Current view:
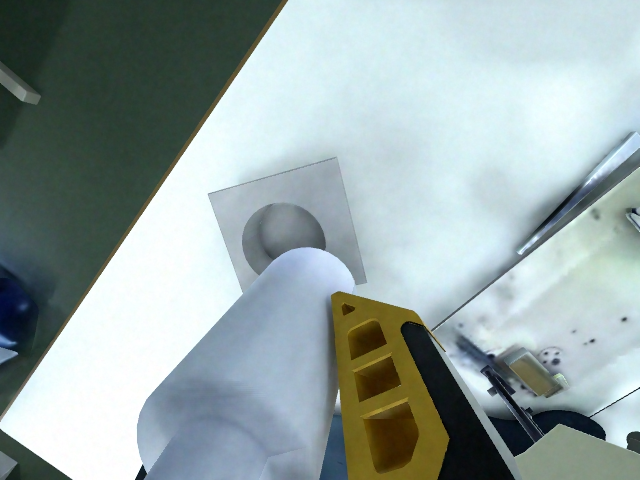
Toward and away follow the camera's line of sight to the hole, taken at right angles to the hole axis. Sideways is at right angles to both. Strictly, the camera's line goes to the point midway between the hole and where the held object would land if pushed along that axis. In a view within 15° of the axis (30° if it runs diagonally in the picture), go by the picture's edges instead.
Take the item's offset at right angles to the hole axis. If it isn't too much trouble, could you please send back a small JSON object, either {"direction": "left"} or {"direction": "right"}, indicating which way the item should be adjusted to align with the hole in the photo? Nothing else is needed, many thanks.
{"direction": "left"}
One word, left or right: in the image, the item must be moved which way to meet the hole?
left
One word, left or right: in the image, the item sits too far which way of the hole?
right
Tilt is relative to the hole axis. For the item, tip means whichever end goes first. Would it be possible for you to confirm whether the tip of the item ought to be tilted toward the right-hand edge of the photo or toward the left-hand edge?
It ought to be tilted toward the left-hand edge.
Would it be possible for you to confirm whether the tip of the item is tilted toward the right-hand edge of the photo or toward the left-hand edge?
It is tilted toward the right-hand edge.
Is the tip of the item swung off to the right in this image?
Yes.
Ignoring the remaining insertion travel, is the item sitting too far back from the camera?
Yes.
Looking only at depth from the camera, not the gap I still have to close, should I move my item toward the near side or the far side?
Toward the near side.
